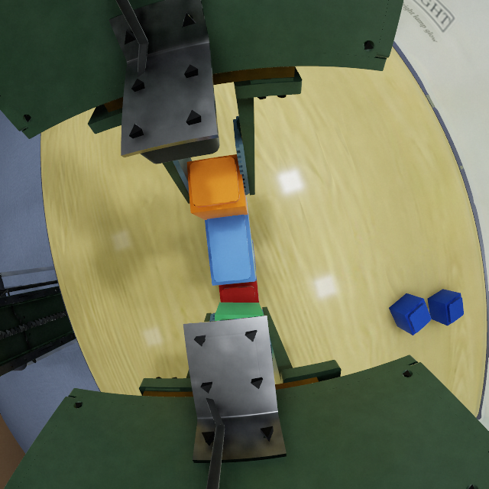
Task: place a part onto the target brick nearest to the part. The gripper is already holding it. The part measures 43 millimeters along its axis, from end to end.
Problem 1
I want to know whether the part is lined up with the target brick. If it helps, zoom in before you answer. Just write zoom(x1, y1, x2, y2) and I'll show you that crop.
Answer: zoom(190, 260, 300, 370)
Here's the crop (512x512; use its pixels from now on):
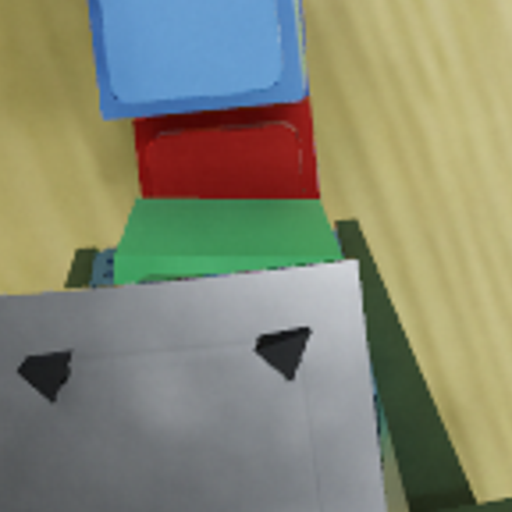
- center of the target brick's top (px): (227, 205)
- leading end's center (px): (227, 287)
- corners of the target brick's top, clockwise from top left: (142, 136), (297, 122), (312, 271), (160, 284)
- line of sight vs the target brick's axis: 14.0°
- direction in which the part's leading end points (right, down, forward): [-0.02, 0.02, 1.00]
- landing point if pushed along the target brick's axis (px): (228, 281)
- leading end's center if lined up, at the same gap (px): (226, 209)
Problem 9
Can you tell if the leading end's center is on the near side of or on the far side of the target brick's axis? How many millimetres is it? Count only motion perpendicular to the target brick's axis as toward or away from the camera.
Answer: far side, 13.6 mm
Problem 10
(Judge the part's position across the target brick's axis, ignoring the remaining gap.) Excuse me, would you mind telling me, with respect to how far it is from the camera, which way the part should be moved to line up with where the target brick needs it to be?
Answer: Nearer the camera
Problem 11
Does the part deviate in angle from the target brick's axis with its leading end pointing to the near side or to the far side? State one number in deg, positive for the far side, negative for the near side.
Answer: 2.0
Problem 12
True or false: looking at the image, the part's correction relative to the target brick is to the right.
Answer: False
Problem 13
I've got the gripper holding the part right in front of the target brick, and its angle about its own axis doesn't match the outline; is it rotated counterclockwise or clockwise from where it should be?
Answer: It's rotated 6.4° clockwise from where it should be.
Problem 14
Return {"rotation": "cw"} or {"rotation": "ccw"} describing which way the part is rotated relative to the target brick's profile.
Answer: {"rotation": "cw"}
